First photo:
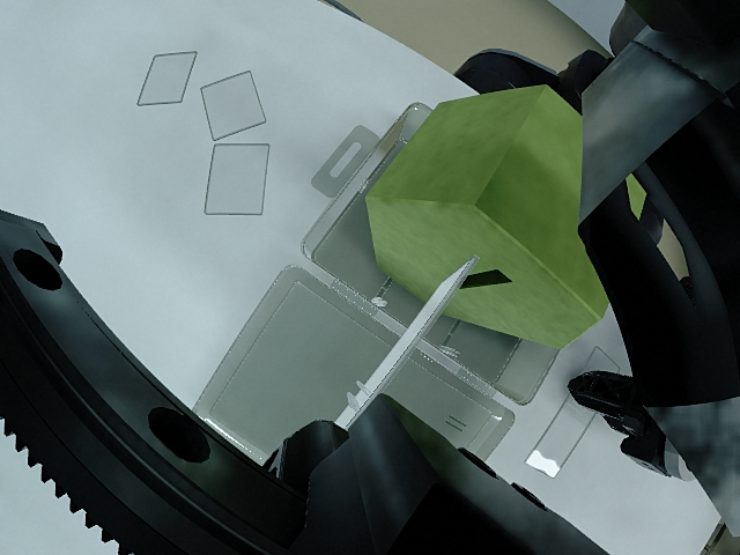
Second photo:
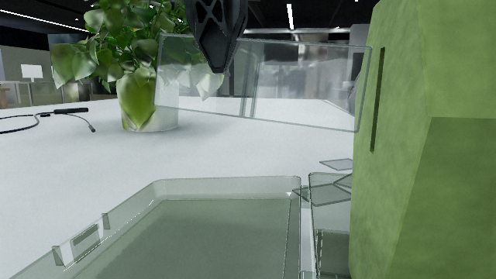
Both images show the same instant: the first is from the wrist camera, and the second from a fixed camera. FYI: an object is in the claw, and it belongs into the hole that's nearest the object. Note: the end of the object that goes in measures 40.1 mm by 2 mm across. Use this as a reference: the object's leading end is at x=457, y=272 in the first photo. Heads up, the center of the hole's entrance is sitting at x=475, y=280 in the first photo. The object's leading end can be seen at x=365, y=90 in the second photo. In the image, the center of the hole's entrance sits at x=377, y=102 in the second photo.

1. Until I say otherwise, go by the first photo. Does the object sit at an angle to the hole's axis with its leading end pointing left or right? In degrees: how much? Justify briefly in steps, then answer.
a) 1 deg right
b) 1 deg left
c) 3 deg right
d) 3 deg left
Leading end at x=457, y=272
50 mm back along its center line: x=371, y=387
If it were straight, that would be at x=378, y=391
The difference has a component of 6.9 px left
At about 2.98 px/mm, that's 6.9 / 2.98 = 2.3 mm
Its tail end leans asin(2.3 / 50) = 3° that way, so its leading end points right
Answer: c
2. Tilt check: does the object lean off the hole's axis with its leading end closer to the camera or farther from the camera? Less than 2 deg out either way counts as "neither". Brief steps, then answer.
If it were straight, the object would be seen about 73° from end-on
It's seen about 67° from end-on
Its tail end leans 73 - 67 = 6° closer to the camera, so its leading end points farther from the camera
Answer: Farther
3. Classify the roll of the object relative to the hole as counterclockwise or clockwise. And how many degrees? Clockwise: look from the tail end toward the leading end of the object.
8 deg counterclockwise
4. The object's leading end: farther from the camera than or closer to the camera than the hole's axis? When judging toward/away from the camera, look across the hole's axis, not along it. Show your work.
The first photo: leading end at x=457, y=272, hole at x=475, y=280
The second photo: leading end at x=365, y=90, hole at x=377, y=102
Let g be the gap along the axis, d the offset away from the first photo's camera, and s the offset to the right in the first photo
s ≈ -7.5 mm
In the first photo it looks 1.0 mm out along the axis: 0.95 g + 0.3 d + 0.01 s = 1.0
In the second photo it looks -5.1 mm across the axis (down is positive): 0.97 d - 0.24 s = -5.1
Solving: g = 3.4 mm, d = -7.1 mm
Answer: Closer
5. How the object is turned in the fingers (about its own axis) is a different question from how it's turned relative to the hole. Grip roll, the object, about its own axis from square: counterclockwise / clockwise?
Counterclockwise
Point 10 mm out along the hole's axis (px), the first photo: x=462, y=302
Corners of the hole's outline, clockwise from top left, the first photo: x=447, y=279, x=497, y=269, x=513, y=282, x=459, y=289
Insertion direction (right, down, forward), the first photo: [0.57, -0.81, 0.15]
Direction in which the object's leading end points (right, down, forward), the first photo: [0.61, -0.76, 0.23]
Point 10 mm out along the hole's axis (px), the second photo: x=352, y=101
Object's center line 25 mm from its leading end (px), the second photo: x=310, y=85
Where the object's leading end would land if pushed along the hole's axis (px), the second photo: x=372, y=90
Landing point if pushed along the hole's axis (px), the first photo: x=461, y=264
